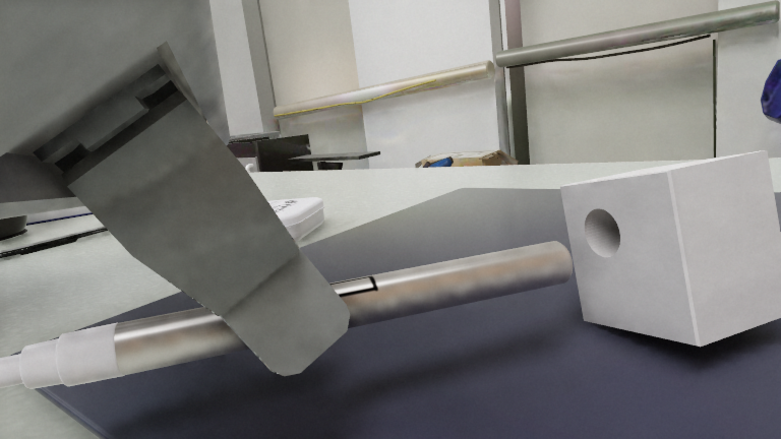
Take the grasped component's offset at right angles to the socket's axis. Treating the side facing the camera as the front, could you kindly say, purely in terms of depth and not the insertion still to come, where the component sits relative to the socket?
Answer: Behind it
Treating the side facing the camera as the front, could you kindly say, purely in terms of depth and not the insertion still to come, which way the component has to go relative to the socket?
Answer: Toward the front
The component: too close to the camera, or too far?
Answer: Too far
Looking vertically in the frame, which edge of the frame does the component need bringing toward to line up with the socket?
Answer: The top edge
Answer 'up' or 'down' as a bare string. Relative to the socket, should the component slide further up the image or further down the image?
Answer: up
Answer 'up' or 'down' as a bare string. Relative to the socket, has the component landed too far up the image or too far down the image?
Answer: down
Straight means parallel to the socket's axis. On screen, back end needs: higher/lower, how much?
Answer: Lower, 3°
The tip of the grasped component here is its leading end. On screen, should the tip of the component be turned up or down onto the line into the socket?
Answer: up
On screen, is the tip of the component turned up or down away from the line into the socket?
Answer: down
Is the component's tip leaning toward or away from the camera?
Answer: It's leaning toward the camera.
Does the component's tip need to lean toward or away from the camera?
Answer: It needs to lean away from the camera.
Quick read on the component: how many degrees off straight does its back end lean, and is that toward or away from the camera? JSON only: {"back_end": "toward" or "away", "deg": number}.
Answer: {"back_end": "away", "deg": 4}
